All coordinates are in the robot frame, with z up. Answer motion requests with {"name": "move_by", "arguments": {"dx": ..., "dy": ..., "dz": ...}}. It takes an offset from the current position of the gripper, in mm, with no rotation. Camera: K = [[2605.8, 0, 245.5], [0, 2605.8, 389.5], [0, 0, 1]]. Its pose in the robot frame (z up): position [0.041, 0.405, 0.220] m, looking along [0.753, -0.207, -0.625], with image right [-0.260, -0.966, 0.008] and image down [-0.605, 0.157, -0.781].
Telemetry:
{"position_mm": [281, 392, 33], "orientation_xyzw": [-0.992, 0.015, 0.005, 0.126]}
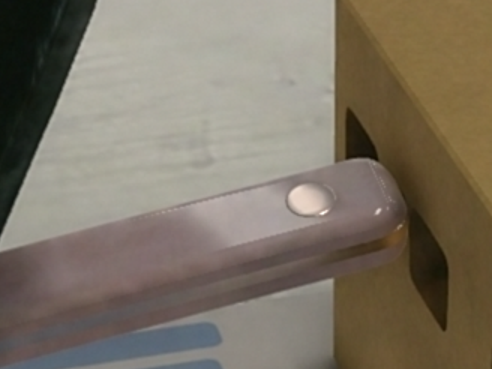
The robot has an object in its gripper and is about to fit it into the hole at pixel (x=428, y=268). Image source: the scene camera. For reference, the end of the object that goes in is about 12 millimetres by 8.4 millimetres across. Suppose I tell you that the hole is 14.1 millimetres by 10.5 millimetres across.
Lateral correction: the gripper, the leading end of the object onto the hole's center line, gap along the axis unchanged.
{"name": "move_by", "arguments": {"dx": -9, "dy": 0, "dz": -4}}
